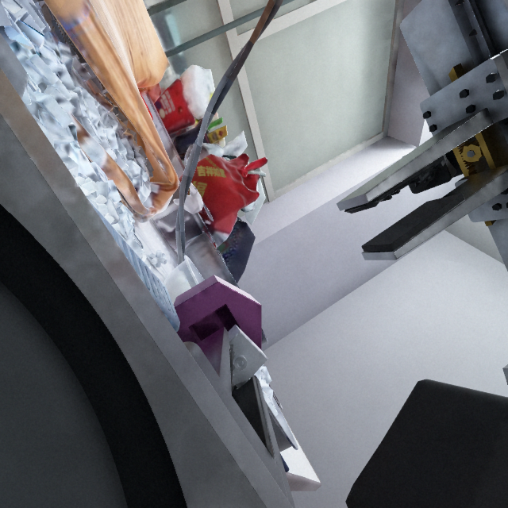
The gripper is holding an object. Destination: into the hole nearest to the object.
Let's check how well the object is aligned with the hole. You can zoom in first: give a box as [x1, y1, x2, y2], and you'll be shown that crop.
[160, 240, 320, 400]
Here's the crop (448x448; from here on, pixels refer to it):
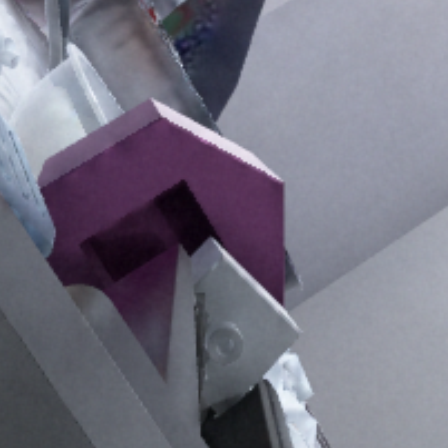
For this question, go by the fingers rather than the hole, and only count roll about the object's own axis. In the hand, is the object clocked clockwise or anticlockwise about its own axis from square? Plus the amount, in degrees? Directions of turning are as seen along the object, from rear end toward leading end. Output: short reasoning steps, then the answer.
Across its leading end, its midline runs from (170, 352) to (246, 271)
Square in the fingers, that would run from (163, 343) to (253, 280)
So it's rolled about 12° anticlockwise
So: Anticlockwise, 12 degrees
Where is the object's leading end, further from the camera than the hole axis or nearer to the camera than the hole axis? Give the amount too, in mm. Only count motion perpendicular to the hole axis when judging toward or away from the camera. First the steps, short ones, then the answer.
Leading end at (209, 311), hole at (162, 260)
Gap along the axis ≈ 2.8 mm
Pushed straight in, it lands at (206, 305)
Its miss has a component of 57.0 px further from the camera
Scale that way ≈ 5.75 px/mm
Offset = 57.0 / 5.75 = 9.9 mm
So: Further, 9.9 mm
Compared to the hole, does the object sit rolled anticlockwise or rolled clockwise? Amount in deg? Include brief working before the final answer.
Across its leading end, its midline runs from (170, 352) to (246, 271)
Matched to the hole, that would run from (162, 342) to (254, 281)
So it's rolled about 14° anticlockwise
So: Anticlockwise, 14 degrees
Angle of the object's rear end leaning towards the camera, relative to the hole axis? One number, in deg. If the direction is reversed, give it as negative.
2
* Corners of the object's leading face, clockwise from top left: (210, 235), (282, 307), (208, 387), (132, 316)
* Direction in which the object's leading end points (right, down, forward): [-0.22, 0.02, 0.98]
